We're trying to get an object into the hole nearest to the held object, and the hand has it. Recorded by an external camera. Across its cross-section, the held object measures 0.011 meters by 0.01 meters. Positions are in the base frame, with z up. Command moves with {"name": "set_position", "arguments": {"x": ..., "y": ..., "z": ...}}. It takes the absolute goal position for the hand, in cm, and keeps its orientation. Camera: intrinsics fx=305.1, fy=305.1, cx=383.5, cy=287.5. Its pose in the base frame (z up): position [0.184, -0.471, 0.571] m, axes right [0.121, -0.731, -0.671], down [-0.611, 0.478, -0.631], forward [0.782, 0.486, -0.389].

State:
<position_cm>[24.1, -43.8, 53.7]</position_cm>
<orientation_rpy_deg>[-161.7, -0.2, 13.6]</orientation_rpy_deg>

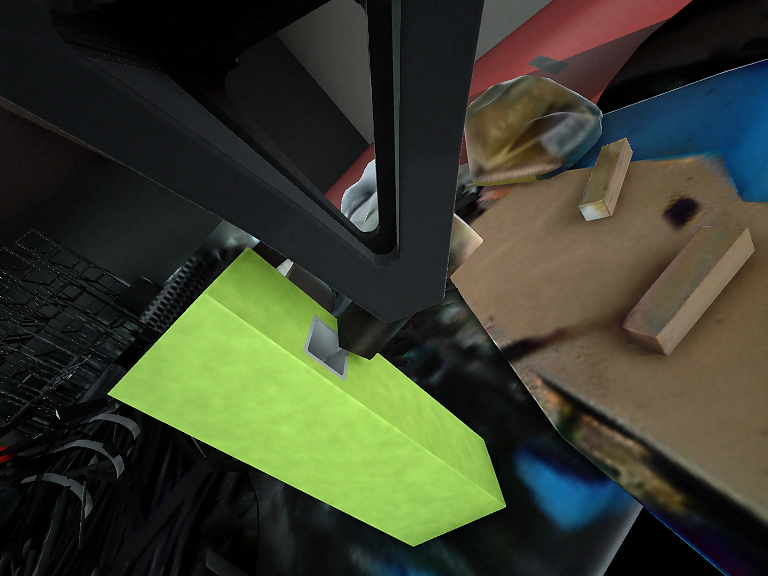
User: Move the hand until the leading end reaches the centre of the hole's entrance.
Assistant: {"name": "set_position", "arguments": {"x": 23.7, "y": -43.5, "z": 54.2}}
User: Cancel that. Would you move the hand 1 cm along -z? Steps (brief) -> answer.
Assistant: Now at [24.1, -43.8, 53.7]
Move by [0.0, 0.0, -1.0]
x: 24.1 + 0.0 = 24.1
y: -43.8 + 0.0 = -43.8
z: 53.7 - 1.0 = 52.7
Final answer: {"name": "set_position", "arguments": {"x": 24.1, "y": -43.8, "z": 52.7}}
